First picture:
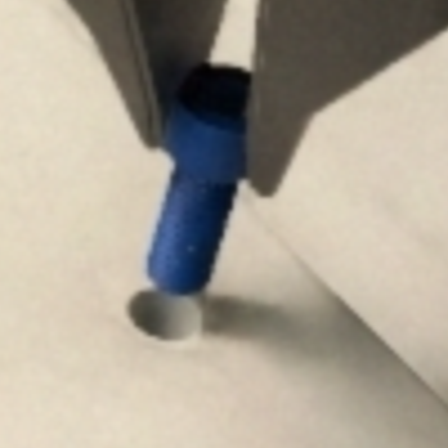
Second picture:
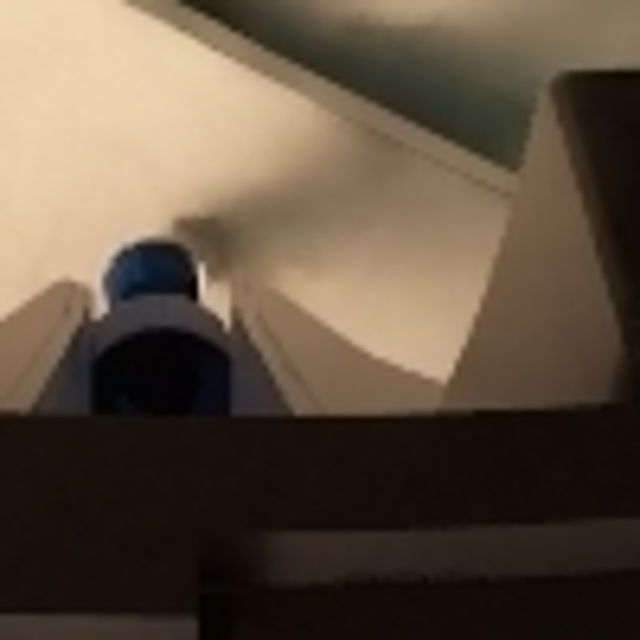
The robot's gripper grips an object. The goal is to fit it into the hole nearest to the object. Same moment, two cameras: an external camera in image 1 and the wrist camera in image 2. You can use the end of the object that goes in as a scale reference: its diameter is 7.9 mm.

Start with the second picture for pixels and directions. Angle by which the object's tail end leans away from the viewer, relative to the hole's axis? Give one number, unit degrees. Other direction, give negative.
+1
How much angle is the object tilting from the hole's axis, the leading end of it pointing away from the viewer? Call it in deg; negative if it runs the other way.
-1
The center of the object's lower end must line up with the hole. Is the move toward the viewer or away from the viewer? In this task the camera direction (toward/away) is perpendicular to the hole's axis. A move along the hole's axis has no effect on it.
away
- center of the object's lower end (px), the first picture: (177, 273)
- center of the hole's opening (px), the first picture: (164, 313)
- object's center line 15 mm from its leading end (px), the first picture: (204, 180)
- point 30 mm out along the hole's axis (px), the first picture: (221, 124)
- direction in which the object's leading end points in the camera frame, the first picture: [-0.17, 0.74, 0.66]
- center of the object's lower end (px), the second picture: (152, 280)
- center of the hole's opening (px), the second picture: (154, 284)
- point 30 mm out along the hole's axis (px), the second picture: (168, 406)
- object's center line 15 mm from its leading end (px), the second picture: (157, 341)
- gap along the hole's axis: 0.0050 m
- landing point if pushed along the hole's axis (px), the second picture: (150, 263)
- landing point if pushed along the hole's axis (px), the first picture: (168, 303)
